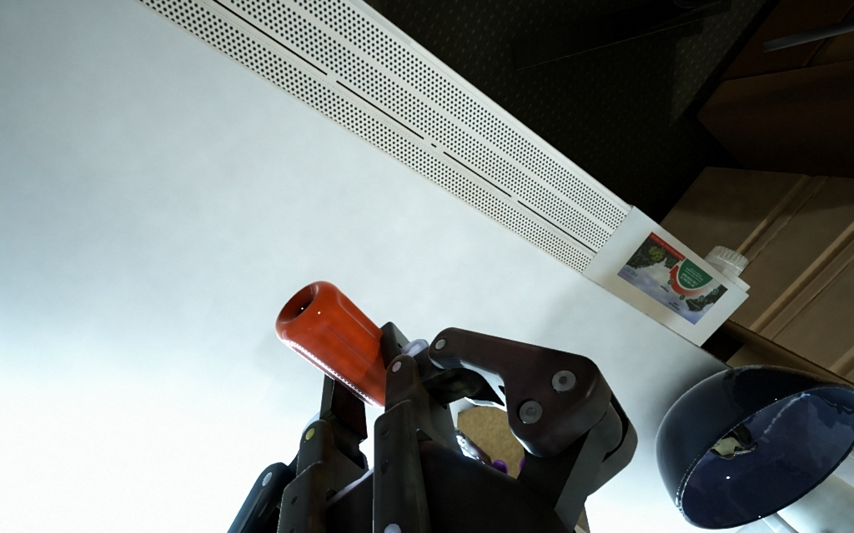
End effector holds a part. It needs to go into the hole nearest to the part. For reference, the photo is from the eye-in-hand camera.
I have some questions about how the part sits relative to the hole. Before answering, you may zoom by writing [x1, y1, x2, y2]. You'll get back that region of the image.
[440, 420, 540, 520]
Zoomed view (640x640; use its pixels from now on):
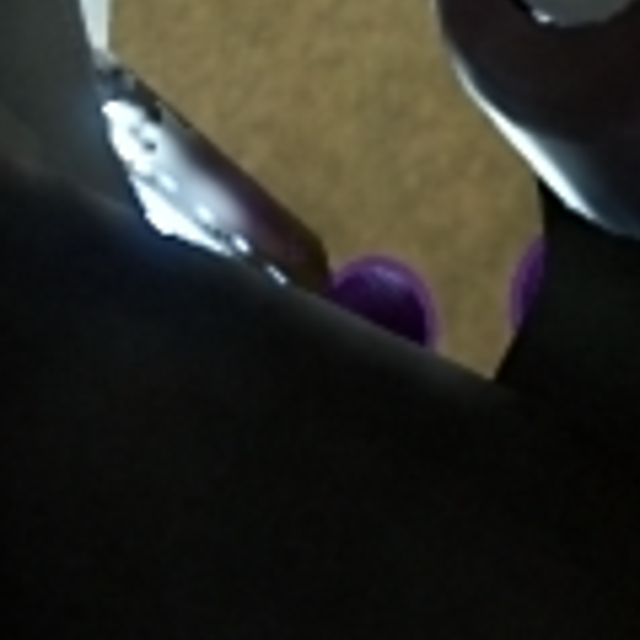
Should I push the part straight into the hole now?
Not yet. Tilt the part's tail end 9 deg farther from the camera, pivoting on its leading end. Then slide it straight in.
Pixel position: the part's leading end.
(333, 308)
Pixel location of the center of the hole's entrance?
(368, 340)
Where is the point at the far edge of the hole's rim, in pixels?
(322, 304)
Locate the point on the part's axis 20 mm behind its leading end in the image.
(254, 241)
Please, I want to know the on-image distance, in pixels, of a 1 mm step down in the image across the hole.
9.6
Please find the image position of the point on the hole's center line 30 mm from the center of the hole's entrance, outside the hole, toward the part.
(216, 219)
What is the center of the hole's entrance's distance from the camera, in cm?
27.8 cm
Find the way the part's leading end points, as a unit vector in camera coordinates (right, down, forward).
[0.52, 0.68, 0.51]
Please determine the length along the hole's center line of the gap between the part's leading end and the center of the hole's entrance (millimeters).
6.5
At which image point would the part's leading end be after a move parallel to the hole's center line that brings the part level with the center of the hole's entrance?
(364, 333)
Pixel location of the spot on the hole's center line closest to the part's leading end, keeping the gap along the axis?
(337, 315)
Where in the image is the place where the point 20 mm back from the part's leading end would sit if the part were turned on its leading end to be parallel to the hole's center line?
(232, 227)
